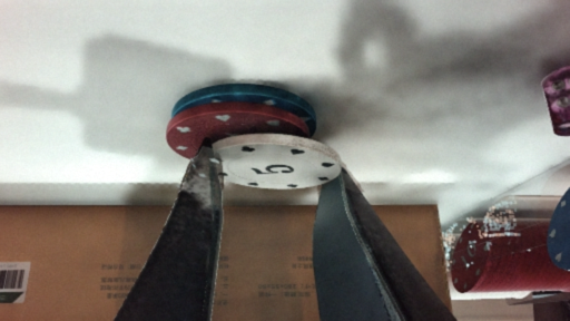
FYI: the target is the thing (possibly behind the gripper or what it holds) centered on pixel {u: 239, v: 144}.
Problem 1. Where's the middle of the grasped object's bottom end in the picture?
(273, 160)

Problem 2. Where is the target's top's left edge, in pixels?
(166, 143)

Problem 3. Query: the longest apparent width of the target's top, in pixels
145 px

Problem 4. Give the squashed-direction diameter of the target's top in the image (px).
56 px

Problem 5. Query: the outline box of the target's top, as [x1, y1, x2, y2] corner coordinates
[165, 112, 310, 168]

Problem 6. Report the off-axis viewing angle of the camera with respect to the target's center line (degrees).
67°

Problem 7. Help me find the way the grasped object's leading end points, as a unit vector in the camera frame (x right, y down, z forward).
[0.04, -0.94, 0.34]

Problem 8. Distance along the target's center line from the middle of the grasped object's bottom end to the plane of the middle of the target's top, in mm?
2.0 mm

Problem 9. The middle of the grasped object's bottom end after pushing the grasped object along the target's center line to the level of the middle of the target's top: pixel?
(273, 153)

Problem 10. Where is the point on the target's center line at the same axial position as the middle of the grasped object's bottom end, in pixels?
(238, 151)

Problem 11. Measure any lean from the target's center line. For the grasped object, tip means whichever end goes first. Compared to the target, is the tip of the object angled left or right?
Right.

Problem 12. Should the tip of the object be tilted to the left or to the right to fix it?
The tip should be tilted to the left.

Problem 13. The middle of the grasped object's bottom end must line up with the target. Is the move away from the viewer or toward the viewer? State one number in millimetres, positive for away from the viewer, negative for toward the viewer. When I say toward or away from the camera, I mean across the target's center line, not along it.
-6.3

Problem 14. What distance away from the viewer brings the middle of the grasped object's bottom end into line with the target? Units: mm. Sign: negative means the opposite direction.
-6.3

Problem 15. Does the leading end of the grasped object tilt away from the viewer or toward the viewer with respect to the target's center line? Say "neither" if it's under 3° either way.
neither
